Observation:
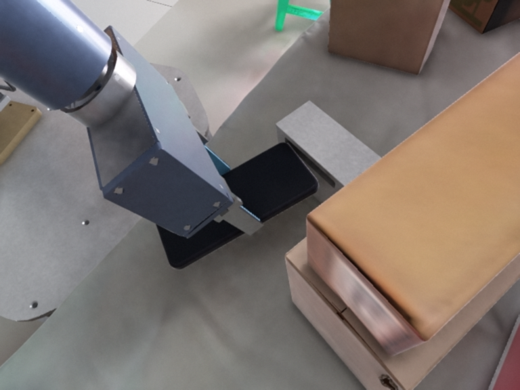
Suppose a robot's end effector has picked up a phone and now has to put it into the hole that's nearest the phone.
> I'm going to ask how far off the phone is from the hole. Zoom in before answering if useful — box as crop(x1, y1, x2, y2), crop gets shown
crop(60, 60, 370, 370)
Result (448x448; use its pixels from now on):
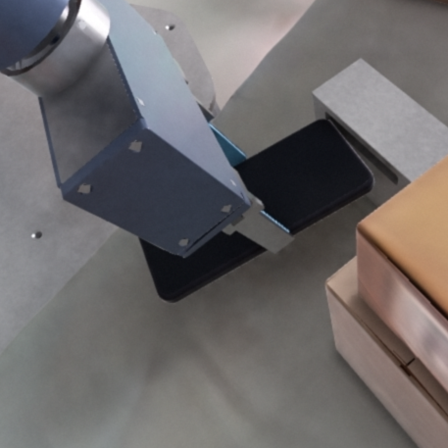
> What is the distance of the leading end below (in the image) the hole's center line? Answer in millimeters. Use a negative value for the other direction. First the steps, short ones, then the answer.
Leading end at [351, 148], hole at [359, 147]
Gap along the axis ≈ 7.4 mm
Pushed straight in, it lands at [359, 143]
Its miss has a component of 3.6 px toward the top of the picture
Scale that way ≈ 1.36 px/mm
Offset = 3.6 / 1.36 = 2.6 mm
Final answer: -2.6
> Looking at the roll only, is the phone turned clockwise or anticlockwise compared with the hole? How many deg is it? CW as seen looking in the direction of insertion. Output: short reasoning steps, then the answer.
Across its leading end, its midline runs from [330, 121] to [376, 179]
Matched to the hole, that would run from [328, 117] to [376, 183]
So it's rolled about 9° anticlockwise
Final answer: 9° anticlockwise
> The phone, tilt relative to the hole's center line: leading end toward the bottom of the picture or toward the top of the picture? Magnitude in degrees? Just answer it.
7° down
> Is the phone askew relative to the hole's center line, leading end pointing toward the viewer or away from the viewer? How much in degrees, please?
9° toward
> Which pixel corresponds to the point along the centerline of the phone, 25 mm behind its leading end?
[322, 165]
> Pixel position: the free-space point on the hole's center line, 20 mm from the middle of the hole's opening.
[339, 162]
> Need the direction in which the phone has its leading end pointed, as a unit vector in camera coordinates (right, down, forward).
[0.87, -0.49, 0.06]
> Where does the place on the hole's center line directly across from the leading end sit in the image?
[352, 152]
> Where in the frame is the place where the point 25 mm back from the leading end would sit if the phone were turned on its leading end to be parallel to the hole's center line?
[325, 168]
